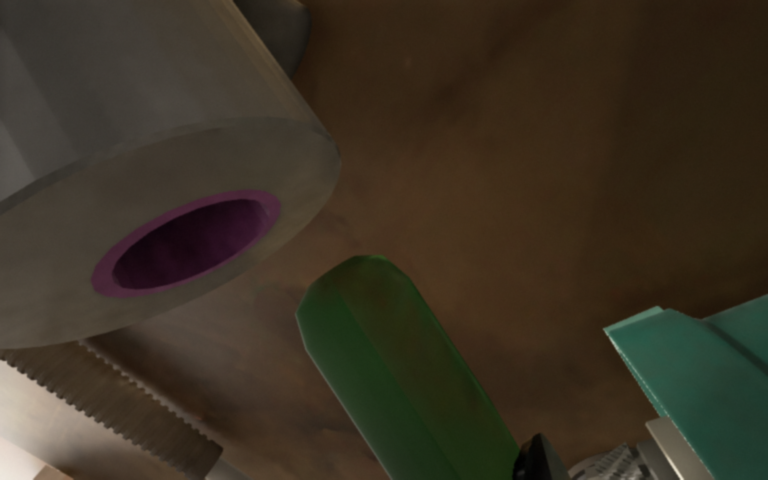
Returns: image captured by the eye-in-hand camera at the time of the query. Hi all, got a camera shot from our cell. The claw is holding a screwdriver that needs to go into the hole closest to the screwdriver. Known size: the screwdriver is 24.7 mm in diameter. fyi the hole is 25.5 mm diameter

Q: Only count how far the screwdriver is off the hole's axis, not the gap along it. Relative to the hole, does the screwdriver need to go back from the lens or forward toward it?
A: Forward toward the lens, 8.3 mm.
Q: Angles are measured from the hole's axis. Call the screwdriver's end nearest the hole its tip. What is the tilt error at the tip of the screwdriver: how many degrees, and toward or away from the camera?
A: 4° toward the camera
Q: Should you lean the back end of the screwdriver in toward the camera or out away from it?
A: toward
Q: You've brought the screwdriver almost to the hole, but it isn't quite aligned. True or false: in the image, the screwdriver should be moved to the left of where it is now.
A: True
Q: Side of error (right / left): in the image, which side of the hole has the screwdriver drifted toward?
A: Right
